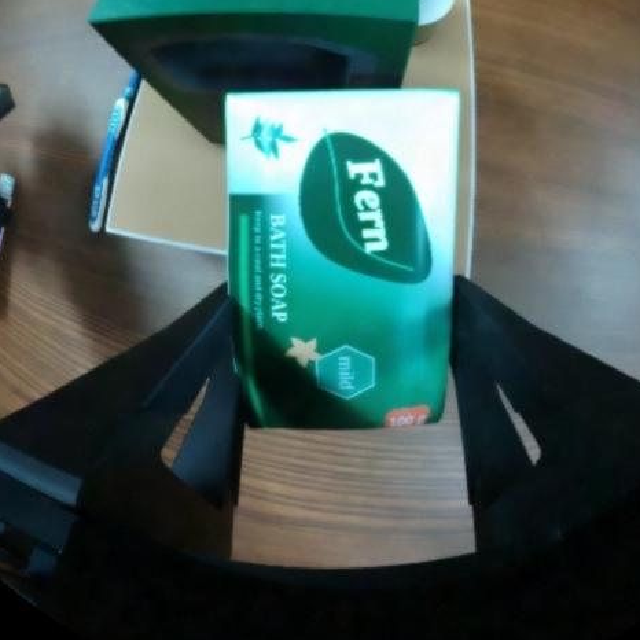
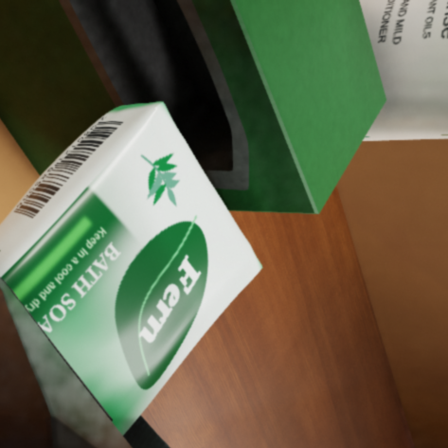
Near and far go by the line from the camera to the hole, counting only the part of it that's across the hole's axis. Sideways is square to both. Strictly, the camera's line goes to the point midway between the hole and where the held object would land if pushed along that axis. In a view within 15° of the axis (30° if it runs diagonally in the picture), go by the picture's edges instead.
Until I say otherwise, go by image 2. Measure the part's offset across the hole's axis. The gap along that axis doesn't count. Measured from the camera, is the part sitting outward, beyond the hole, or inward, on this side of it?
Outward
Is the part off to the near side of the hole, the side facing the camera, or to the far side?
far
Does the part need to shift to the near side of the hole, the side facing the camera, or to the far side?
near
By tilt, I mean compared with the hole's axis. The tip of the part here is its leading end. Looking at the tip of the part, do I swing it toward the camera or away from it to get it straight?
Away
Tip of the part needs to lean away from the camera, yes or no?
Yes
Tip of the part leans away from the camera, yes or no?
No
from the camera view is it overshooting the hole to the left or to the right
to the right
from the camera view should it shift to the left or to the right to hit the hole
to the left
